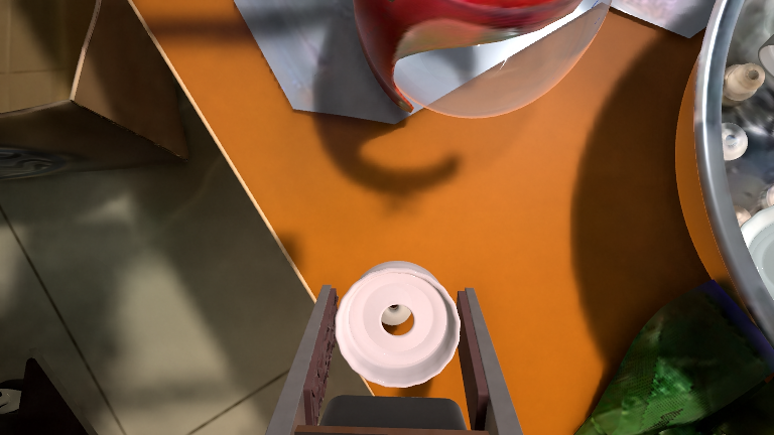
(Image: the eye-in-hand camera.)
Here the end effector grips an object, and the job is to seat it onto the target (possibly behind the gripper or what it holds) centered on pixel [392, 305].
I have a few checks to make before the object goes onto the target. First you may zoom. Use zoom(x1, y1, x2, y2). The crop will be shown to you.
zoom(350, 250, 490, 390)
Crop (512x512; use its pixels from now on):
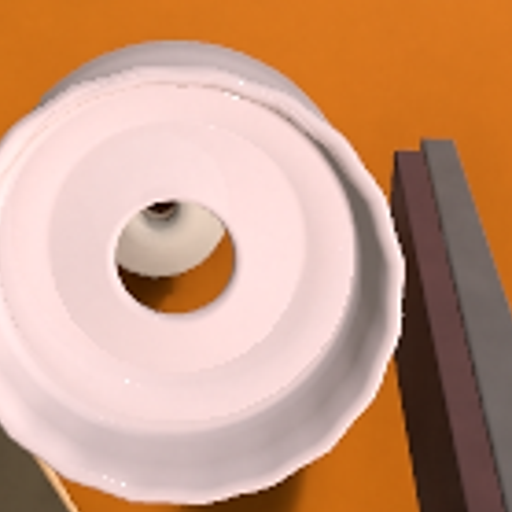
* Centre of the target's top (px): x=157, y=204
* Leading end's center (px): x=175, y=214
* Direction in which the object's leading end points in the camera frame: [0.04, -0.14, 0.99]
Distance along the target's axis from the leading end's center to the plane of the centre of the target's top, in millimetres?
Hard to tell from nearly end-on: about 1 to 23 mm. A look from the side would help.
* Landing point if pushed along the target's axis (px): x=176, y=208
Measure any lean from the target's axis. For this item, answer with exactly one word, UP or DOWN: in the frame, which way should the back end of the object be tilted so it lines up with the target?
UP
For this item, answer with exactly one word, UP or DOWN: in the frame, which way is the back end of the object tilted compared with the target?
DOWN
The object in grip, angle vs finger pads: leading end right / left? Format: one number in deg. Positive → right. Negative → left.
0
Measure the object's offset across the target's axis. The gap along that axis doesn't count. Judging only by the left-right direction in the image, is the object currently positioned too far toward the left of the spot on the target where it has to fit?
No
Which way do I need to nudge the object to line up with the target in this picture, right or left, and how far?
Left, 2 mm
